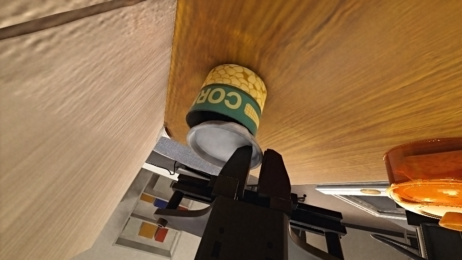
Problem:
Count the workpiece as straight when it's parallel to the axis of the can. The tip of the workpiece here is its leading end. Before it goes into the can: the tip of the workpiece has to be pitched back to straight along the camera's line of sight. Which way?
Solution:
Toward the lens

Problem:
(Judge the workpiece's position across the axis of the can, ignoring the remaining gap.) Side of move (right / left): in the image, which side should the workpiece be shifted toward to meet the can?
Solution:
Left
